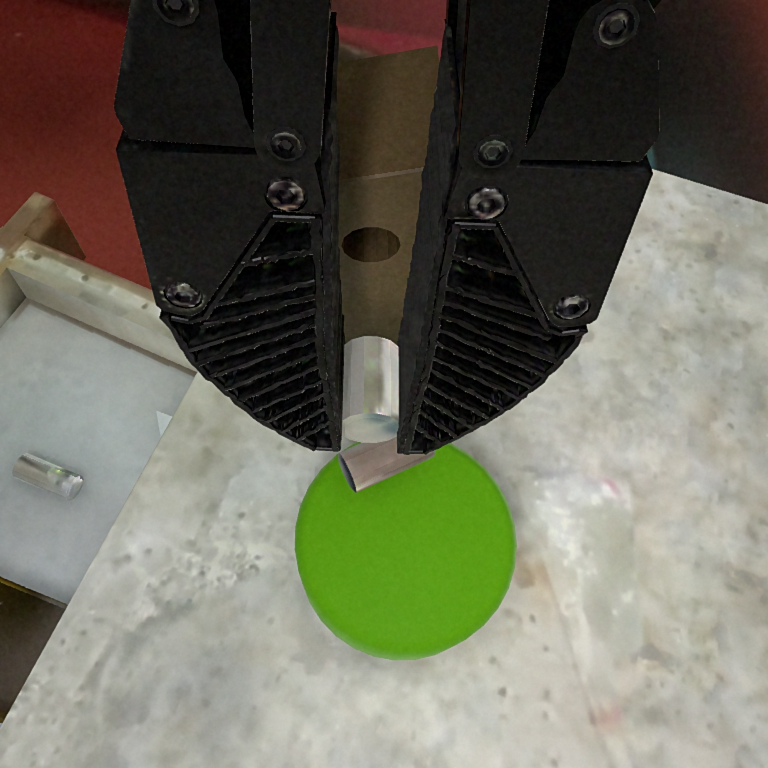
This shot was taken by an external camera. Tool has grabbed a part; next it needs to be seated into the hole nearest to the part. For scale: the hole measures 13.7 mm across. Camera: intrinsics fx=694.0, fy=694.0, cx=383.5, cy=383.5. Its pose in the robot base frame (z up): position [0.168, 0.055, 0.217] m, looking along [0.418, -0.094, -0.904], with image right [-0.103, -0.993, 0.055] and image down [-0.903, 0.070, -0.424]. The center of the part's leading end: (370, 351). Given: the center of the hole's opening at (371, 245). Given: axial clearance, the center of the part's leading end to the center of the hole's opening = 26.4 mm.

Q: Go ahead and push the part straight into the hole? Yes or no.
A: No. Tilt the part's rear end 7° away from the camera, pivoting on its leading end. Shift the part 1 mm right and 2 mm towards the camera. Then guide it straight in.
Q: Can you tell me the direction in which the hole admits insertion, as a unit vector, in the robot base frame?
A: [1.00, -0.07, 0.00]
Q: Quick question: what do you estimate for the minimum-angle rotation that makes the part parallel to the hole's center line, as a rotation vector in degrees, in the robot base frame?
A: [0, -7, 2]
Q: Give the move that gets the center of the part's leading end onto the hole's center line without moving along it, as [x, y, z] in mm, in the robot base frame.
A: [0.0, -0.6, 2.5]
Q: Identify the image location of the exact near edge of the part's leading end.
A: (370, 334)
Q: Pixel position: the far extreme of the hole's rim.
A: (371, 262)
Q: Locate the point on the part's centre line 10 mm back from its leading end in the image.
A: (370, 391)
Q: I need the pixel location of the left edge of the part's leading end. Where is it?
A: (340, 352)
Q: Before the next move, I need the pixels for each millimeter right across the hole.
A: 4.3
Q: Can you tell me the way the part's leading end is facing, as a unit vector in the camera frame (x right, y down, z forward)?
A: [0.00, -0.85, 0.53]
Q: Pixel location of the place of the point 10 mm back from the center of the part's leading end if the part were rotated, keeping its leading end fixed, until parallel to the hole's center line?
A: (371, 393)
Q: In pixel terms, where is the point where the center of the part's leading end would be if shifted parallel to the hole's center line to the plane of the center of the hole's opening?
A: (368, 251)
